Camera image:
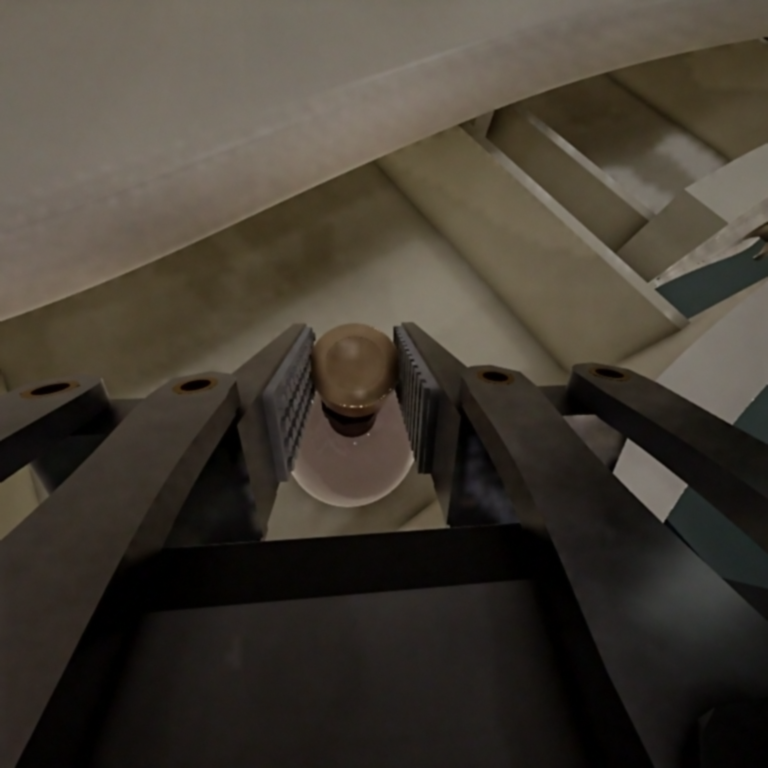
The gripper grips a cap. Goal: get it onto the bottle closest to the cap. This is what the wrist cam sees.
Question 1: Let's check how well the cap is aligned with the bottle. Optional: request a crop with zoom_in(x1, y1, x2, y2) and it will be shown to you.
zoom_in(270, 300, 400, 430)
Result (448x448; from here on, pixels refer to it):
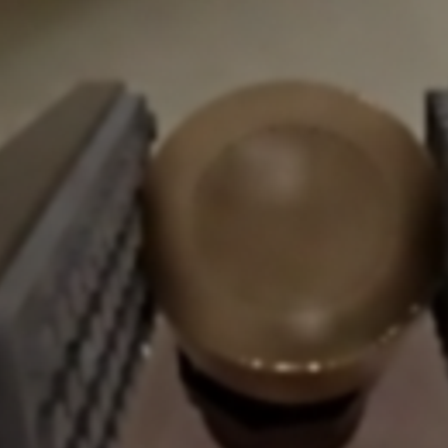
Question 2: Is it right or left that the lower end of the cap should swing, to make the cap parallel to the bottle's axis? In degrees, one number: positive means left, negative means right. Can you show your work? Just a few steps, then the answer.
Lower end at [296, 268]
10 mm back along its center line: [294, 234]
If it were straight, that would be at [297, 229]
The difference has a component of 2.6 px left
At about 10.46 px/mm, that's 2.6 / 10.46 = 0.2 mm
Its top leans asin(0.2 / 10) = 1° that way, so its lower end points right
=> 1
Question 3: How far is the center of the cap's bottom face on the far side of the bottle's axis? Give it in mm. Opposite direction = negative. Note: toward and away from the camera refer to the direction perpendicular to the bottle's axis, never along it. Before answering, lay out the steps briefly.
Lower end at [296, 268], bottle at [281, 323]
Gap along the axis ≈ 3.4 mm
Pushed straight on, it lands at [296, 280]
Its miss has a component of 42.4 px away from the camera
Scale that way ≈ 8.72 px/mm
Offset = 42.4 / 8.72 = 4.9 mm
=> 4.9
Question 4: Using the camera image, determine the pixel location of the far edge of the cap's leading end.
[294, 143]
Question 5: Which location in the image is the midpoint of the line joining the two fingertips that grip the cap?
[294, 195]
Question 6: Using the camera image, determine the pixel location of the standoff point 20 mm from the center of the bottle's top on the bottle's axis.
[278, 248]
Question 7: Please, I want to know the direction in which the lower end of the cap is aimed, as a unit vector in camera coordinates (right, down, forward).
[-0.07, 0.31, 0.95]
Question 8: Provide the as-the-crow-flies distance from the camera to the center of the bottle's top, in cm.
10.8 cm
